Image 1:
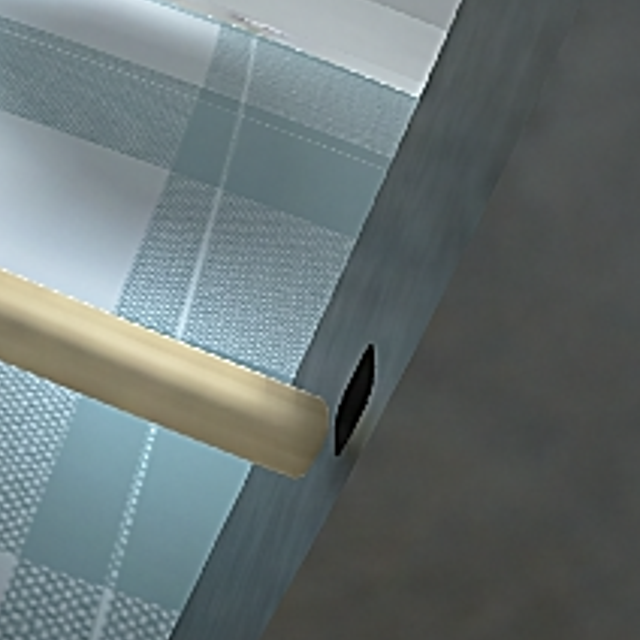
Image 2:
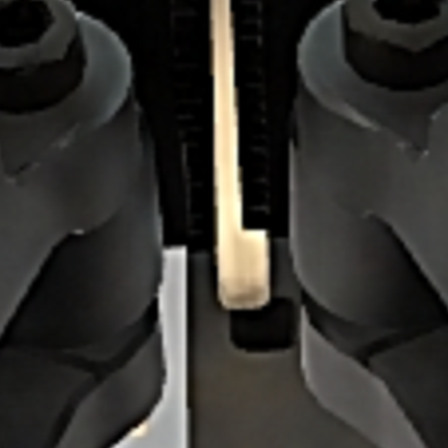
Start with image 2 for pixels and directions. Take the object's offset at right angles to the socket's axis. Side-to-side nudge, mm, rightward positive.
2.2 mm
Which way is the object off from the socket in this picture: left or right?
left
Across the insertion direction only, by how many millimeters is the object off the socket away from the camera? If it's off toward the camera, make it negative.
+3.3 mm
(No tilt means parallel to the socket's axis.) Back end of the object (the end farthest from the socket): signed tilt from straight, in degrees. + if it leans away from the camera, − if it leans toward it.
-3°
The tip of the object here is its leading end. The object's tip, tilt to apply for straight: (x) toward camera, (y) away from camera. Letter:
x
